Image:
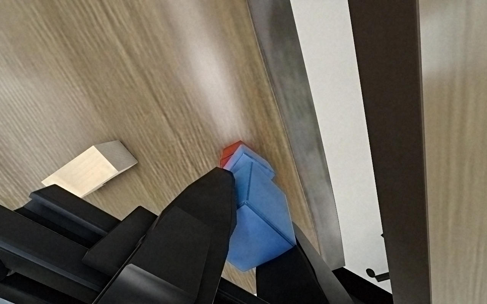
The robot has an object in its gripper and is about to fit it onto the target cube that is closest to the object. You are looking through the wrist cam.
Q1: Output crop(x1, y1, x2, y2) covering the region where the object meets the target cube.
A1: crop(170, 100, 340, 270)
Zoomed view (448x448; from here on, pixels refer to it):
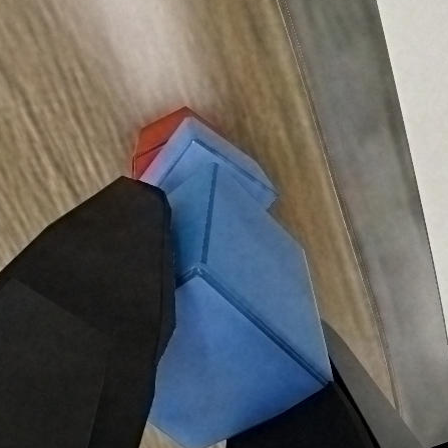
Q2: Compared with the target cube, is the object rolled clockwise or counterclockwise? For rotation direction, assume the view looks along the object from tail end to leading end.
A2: Clockwise
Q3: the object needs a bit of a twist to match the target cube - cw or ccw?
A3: ccw
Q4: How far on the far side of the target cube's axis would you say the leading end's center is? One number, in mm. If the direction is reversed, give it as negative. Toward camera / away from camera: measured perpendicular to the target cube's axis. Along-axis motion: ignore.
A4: 0
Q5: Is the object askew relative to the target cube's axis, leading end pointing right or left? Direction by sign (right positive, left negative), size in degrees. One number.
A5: 12
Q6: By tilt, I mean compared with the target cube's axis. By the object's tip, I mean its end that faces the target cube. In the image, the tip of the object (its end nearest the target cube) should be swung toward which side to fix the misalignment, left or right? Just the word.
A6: left
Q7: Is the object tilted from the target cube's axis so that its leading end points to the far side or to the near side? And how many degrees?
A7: Near side, 7°
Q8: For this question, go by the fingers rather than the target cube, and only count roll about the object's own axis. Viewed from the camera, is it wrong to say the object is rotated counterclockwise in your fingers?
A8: Yes
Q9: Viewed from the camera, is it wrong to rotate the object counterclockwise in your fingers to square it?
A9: No
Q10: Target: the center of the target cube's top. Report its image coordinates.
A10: (202, 211)
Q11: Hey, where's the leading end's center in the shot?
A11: (209, 244)
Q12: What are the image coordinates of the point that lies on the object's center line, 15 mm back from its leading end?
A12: (203, 298)
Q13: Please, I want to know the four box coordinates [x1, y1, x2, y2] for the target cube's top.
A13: [123, 134, 281, 281]
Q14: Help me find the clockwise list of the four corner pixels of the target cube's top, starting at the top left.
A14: (193, 134), (281, 196), (211, 281), (123, 227)
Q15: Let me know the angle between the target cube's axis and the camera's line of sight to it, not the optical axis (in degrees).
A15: 26°
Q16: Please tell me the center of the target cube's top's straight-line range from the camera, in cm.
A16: 9.9 cm
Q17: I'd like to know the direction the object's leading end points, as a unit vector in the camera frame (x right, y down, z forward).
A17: [0.11, -0.39, 0.91]
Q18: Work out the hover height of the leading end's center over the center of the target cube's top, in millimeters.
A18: 15 mm
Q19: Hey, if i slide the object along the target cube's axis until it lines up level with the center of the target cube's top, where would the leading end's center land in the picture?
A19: (202, 212)
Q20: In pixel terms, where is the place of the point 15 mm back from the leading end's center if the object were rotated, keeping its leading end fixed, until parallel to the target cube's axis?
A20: (218, 287)
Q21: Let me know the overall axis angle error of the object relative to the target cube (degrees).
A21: 14°
